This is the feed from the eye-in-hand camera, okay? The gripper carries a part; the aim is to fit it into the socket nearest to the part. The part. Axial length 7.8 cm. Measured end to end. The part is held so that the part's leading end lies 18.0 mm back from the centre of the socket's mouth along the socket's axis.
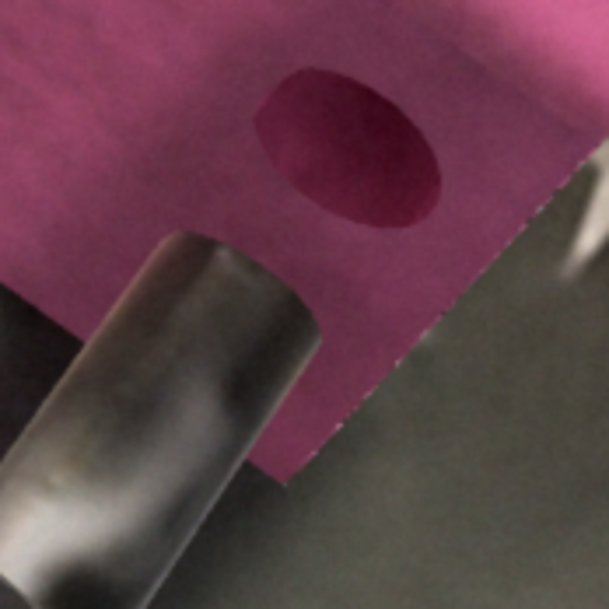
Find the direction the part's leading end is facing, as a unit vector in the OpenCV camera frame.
[0.57, -0.76, 0.32]
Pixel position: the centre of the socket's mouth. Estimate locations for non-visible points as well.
(345, 150)
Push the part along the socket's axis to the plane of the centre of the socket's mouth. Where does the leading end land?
(344, 146)
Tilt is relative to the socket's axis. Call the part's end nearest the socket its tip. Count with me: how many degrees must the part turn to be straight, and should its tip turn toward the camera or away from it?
9 degrees, away from the camera.
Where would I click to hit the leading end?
(241, 289)
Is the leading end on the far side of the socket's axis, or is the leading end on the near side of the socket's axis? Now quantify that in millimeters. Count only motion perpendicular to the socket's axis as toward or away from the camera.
0.3 mm to the near side
